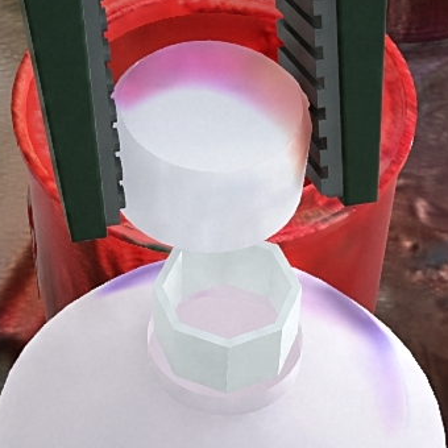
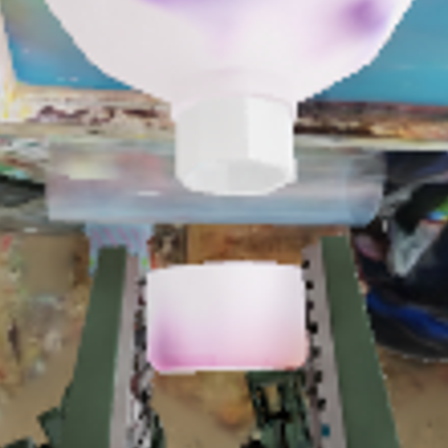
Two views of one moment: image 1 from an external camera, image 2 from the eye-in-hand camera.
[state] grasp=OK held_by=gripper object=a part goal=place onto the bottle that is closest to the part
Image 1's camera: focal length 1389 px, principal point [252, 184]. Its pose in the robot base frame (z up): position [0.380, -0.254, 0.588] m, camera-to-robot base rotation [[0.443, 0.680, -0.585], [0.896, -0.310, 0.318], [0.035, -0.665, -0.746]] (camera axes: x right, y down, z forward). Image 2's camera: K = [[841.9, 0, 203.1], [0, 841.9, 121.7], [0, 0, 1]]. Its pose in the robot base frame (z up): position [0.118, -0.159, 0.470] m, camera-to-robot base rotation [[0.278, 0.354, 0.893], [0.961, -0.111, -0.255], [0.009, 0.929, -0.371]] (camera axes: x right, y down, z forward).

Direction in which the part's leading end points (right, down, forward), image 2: [-0.03, -0.95, 0.31]
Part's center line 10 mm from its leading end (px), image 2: [227, 333]
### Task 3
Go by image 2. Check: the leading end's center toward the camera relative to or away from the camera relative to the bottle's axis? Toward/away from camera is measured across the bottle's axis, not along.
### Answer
Toward
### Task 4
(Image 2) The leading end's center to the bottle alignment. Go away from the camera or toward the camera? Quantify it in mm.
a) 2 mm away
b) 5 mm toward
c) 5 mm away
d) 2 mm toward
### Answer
c
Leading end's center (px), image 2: [224, 274]
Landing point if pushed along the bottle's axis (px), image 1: [204, 261]
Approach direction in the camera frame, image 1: [-0.04, 0.66, 0.75]
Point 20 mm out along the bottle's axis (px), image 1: [230, 199]
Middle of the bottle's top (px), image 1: [227, 286]
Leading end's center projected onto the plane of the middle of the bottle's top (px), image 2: [223, 169]
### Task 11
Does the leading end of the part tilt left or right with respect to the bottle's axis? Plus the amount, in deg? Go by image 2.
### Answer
1° left
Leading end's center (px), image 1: [206, 177]
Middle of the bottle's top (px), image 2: [236, 178]
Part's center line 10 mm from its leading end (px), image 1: [209, 132]
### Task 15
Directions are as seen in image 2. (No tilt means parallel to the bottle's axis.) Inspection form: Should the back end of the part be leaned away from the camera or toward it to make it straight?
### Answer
The back end should be leaned 4° toward the camera.
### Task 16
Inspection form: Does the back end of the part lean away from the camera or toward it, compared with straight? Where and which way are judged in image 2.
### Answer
The back end leans 4° away from the camera.
